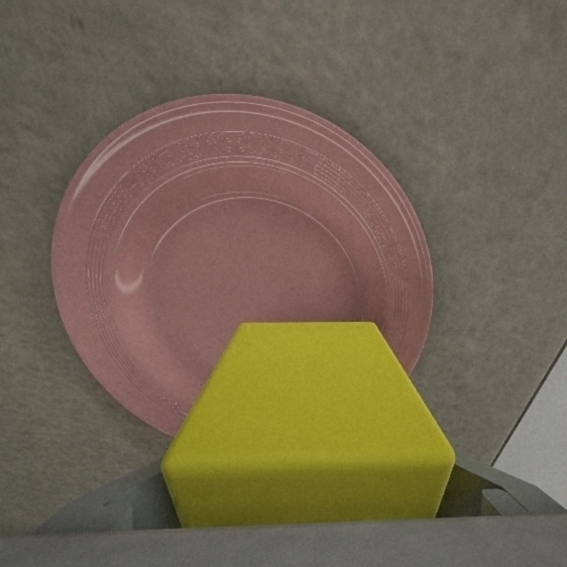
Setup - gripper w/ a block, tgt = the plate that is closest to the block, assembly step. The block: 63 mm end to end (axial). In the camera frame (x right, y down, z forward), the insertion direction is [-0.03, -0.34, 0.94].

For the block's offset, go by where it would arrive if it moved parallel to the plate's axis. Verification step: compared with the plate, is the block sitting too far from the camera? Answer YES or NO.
YES

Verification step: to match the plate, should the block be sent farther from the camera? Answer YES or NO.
NO

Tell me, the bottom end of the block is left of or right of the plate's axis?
Right

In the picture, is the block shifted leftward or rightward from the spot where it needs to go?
It's shifted rightward.

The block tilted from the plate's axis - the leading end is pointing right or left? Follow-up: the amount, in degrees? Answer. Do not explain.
1 degree left

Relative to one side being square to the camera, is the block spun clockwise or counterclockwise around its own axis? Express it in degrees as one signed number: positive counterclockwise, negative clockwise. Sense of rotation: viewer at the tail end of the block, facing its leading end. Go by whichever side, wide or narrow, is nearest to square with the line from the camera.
-1

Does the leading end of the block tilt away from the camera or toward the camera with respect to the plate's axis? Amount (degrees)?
3 degrees toward

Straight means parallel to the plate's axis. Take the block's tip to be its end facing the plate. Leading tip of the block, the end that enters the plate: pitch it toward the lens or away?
Away
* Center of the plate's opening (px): x=250, y=322
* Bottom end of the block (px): x=307, y=376
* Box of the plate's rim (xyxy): [57, 102, 425, 452]
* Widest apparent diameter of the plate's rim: 378 px
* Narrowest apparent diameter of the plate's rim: 339 px
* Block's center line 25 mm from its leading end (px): x=308, y=418
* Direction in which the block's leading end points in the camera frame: [-0.04, -0.39, 0.92]
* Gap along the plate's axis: 24.0 mm
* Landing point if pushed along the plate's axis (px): x=307, y=351
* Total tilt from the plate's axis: 3 degrees
